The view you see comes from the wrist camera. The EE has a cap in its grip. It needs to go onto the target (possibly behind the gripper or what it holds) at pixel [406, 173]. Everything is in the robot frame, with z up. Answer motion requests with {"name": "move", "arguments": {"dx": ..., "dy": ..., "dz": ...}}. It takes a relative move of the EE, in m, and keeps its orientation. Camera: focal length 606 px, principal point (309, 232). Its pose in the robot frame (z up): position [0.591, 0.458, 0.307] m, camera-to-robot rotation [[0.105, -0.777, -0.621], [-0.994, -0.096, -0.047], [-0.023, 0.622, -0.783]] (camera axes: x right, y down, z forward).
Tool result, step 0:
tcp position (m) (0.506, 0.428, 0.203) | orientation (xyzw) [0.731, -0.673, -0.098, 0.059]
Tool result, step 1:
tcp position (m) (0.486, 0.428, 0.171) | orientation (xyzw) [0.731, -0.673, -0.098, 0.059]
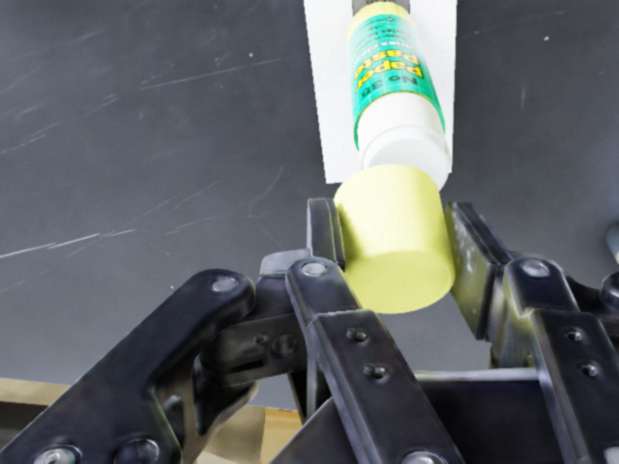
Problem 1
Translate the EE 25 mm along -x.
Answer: {"name": "move", "arguments": {"dx": -0.025, "dy": 0.000, "dz": 0.000}}

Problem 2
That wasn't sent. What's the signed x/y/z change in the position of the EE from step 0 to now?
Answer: (-0.020, 0.000, -0.032)

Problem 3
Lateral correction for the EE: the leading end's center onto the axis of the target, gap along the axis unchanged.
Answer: {"name": "move", "arguments": {"dx": 0.005, "dy": -0.006, "dz": 0.000}}
